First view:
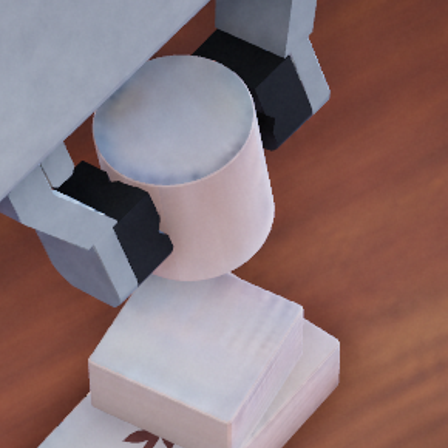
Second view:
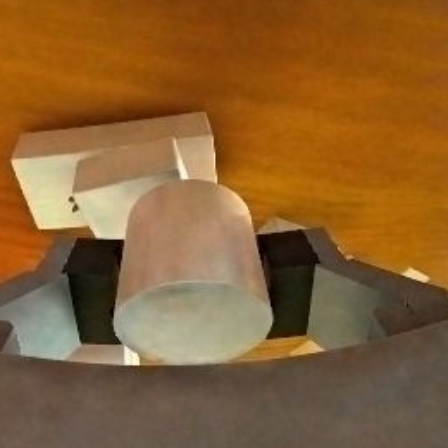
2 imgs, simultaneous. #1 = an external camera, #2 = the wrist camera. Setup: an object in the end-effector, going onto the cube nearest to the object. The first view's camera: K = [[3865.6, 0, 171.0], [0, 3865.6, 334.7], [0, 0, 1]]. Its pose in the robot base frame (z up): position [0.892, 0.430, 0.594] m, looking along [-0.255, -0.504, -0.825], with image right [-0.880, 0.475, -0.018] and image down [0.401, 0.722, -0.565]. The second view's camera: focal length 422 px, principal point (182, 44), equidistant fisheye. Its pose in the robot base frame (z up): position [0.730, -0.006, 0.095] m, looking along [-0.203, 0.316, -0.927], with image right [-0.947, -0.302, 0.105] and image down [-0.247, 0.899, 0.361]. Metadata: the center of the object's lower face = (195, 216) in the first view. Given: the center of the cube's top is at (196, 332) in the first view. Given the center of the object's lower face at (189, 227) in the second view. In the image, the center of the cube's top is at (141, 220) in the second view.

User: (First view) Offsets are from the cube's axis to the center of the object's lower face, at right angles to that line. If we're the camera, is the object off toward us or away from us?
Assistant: away from us
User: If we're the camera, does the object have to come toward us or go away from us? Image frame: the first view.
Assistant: toward us
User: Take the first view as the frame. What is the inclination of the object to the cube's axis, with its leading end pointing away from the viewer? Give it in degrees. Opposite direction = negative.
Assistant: 1
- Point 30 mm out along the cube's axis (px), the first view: (194, 236)
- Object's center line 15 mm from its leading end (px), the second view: (191, 273)
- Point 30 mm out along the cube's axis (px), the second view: (145, 310)
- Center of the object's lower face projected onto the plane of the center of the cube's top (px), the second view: (182, 188)
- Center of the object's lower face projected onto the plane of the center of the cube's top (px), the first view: (196, 262)
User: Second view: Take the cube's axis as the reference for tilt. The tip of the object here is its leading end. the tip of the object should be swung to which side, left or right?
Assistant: left
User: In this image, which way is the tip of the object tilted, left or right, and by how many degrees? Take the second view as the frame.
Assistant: Right, 5 degrees
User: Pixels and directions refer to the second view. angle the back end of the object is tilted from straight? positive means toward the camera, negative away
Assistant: +5°
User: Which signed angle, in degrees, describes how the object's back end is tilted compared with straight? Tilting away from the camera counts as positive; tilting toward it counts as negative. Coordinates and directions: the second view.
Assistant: -5°
